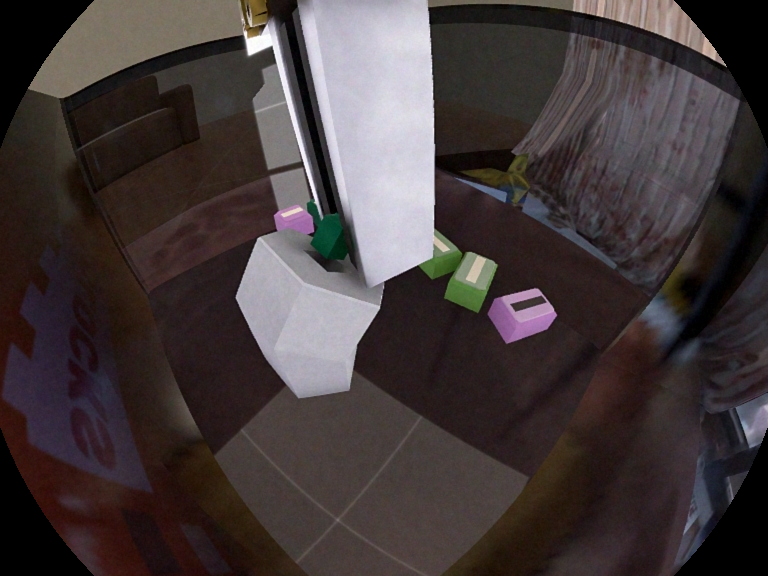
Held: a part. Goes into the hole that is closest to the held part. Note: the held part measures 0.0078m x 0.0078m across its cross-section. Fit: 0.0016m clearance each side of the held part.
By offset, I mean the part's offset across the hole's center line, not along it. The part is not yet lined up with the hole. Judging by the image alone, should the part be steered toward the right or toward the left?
Toward the right
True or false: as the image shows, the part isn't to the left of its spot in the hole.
False
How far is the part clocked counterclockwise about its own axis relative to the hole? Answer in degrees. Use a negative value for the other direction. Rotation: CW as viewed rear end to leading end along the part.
0
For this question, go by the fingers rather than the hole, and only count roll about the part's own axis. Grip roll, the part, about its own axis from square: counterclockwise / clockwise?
counterclockwise
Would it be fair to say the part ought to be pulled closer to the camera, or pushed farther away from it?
pulled
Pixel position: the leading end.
(326, 252)
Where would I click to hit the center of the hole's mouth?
(327, 261)
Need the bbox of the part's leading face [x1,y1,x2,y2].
[309, 244, 343, 260]
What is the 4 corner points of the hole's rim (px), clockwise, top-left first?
(302, 249), (328, 252), (352, 273), (327, 272)
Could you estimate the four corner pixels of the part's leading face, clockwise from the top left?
(309, 244), (327, 246), (343, 260), (326, 258)
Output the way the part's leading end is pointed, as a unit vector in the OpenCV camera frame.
[-0.50, 0.81, 0.30]
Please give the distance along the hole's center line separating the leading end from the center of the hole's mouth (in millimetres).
1 mm
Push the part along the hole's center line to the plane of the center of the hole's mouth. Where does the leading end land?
(325, 255)
